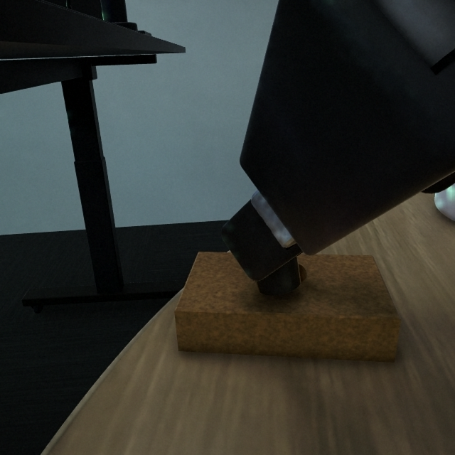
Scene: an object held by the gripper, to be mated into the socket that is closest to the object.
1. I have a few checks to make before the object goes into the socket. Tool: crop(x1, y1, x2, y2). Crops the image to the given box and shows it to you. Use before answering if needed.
crop(230, 230, 360, 360)
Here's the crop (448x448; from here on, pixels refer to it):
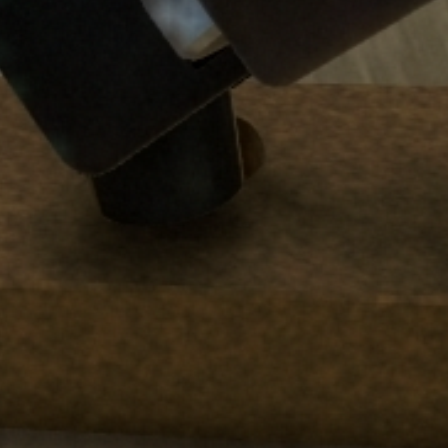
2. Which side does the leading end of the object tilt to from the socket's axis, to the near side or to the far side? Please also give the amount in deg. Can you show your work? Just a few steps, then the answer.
If it were straight, the object would be seen about 59° from end-on
It's seen about 67° from end-on
Its tail end leans 67 - 59 = 8° to the far side, so its leading end points to the near side
Answer: 8 deg to the near side
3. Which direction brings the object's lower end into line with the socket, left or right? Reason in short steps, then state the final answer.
Leading end at (170, 193), socket at (164, 146)
Gap along the axis ≈ 3.1 mm
Pushed straight in, it lands at (169, 219)
Its miss has a component of 6.5 px right
Scale that way ≈ 9.2 px/mm
Offset = 6.5 / 9.2 = 0.7 mm
Answer: left
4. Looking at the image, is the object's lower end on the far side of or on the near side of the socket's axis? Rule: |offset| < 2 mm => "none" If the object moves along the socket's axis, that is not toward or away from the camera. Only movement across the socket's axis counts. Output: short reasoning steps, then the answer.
Leading end at (170, 193), socket at (164, 146)
Gap along the axis ≈ 3.1 mm
Pushed straight in, it lands at (169, 219)
Its miss has a component of 72.5 px to the near side
Scale that way ≈ 4.72 px/mm
Offset = 72.5 / 4.72 = 15.4 mm
Answer: near side
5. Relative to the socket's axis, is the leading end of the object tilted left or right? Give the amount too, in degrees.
12 deg right
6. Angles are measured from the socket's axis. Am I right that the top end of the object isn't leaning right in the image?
Yes
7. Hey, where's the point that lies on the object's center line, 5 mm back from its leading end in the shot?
(160, 149)
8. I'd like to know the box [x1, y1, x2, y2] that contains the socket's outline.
[65, 100, 265, 198]
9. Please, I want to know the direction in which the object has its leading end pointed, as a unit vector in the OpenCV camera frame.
[0.23, 0.94, 0.24]
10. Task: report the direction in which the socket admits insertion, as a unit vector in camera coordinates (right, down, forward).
[0.04, 0.92, 0.40]
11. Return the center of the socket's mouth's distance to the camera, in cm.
16.7 cm
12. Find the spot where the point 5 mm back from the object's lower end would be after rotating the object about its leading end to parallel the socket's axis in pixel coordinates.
(170, 151)
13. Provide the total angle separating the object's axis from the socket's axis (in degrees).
15
